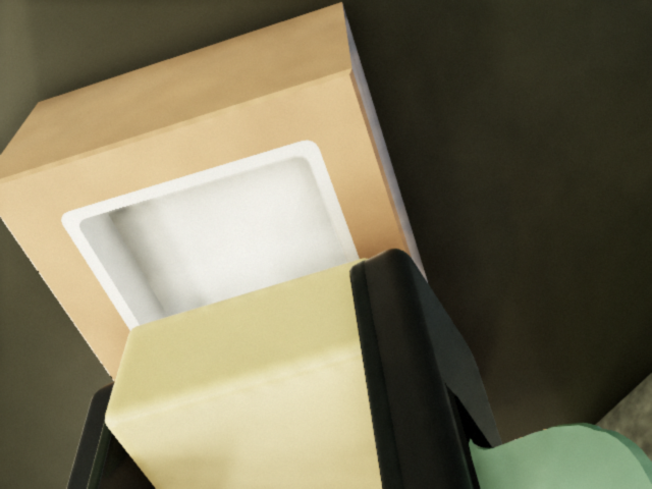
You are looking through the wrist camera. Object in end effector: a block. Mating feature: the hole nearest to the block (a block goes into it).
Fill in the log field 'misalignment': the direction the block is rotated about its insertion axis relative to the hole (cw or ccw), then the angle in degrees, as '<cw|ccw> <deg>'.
ccw 2
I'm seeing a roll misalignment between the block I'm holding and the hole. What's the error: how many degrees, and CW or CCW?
2° CCW
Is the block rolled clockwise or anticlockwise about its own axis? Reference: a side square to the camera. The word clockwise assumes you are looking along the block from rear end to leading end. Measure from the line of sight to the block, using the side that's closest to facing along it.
Anticlockwise
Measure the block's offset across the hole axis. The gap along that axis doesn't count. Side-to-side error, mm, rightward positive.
9.0 mm
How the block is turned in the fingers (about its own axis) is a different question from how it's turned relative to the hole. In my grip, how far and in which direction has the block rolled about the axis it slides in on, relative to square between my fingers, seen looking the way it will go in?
9° clockwise
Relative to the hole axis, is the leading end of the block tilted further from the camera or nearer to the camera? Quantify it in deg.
0°
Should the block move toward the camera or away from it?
toward
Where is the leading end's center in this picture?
[290, 372]
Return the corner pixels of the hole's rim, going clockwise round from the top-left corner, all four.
[75, 221], [305, 152], [370, 324], [171, 376]
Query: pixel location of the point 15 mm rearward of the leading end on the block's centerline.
[288, 465]
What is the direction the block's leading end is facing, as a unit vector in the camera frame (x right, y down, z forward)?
[-0.03, -0.57, 0.82]
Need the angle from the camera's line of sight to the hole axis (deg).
38°
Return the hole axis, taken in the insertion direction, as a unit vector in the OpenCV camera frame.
[-0.03, -0.57, 0.82]
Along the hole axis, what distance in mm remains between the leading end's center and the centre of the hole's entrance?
15.3 mm
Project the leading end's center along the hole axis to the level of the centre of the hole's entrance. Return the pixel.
[291, 298]
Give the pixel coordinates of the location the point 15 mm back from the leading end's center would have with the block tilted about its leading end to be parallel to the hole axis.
[288, 465]
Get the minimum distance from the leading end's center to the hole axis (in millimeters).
9.7 mm
